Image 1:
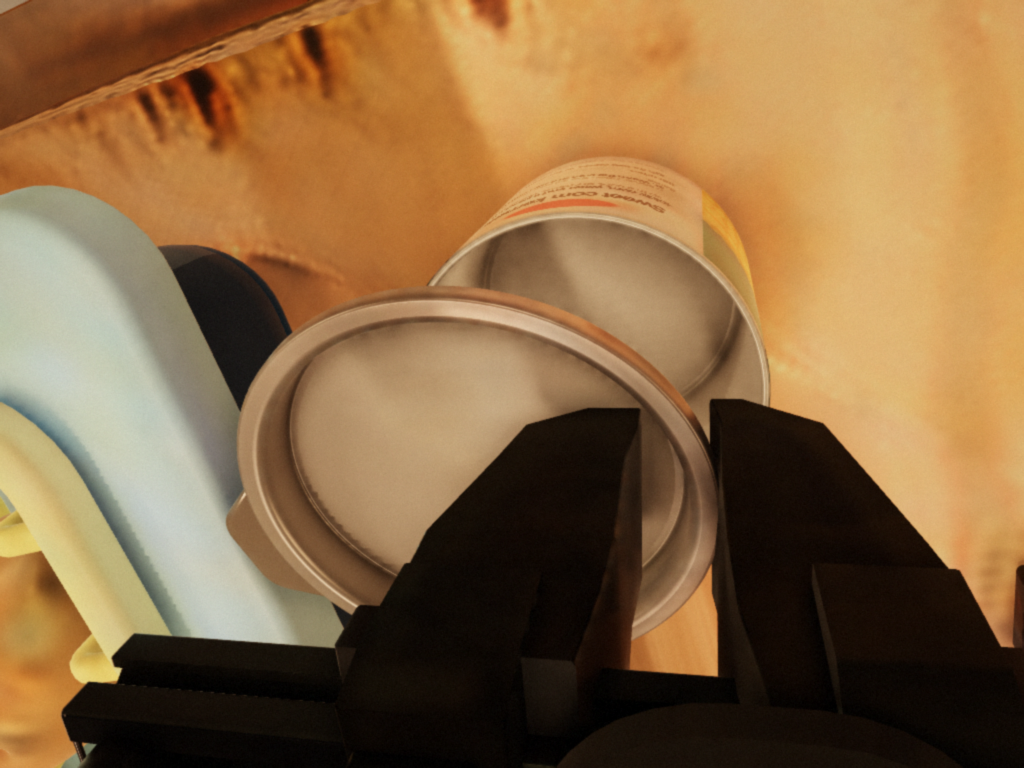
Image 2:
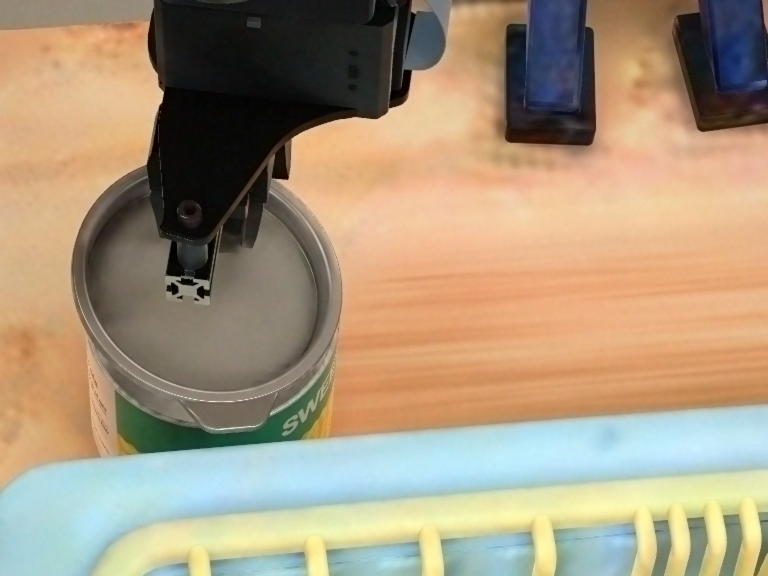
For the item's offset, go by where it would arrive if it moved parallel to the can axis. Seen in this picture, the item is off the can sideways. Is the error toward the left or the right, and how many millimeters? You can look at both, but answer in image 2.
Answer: Toward the left, 3 mm
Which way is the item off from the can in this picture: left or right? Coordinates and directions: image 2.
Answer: left
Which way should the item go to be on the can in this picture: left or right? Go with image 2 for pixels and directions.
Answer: right
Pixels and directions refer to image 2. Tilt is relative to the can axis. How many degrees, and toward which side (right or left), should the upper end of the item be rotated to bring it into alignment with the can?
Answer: 11.2° to the left
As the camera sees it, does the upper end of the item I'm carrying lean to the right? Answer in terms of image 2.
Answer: Yes
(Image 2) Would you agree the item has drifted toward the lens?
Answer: Yes
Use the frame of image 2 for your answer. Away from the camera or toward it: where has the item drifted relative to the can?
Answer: Toward it
